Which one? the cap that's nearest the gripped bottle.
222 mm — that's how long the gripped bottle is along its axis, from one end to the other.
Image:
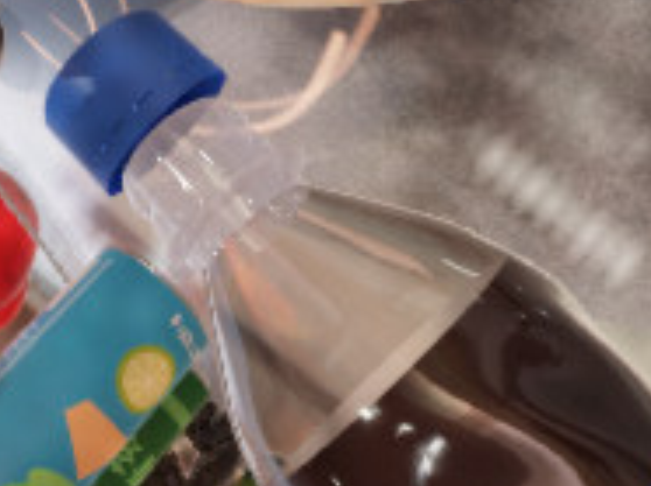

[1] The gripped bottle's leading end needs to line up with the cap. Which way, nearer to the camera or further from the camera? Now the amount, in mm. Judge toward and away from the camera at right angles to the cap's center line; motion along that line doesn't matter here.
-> Unclear from this view: probably between 5.0 mm nearer and 8.0 mm further. I'd look again from closer, or from another side.
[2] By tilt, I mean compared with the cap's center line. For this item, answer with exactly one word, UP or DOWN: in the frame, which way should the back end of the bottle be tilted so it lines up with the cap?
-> UP
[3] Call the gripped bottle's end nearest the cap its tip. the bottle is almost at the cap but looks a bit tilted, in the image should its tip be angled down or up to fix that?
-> its tip should be angled down.
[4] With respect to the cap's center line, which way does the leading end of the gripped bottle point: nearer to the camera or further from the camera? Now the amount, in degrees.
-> 14° further
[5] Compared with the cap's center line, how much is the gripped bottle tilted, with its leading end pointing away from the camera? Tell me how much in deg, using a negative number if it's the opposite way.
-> 14
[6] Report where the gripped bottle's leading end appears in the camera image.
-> (175,147)
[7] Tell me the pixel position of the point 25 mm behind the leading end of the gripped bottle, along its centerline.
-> (263,243)
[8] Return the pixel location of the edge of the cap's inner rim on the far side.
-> (163,130)
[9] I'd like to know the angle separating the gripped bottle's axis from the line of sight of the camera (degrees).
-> 67
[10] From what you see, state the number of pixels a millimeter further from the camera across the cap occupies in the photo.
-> 1.2
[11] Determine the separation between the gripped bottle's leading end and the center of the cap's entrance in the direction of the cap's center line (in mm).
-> 6.5
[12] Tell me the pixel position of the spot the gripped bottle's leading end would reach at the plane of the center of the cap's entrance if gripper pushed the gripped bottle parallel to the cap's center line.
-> (151,123)
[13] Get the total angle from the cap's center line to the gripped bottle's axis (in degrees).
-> 14
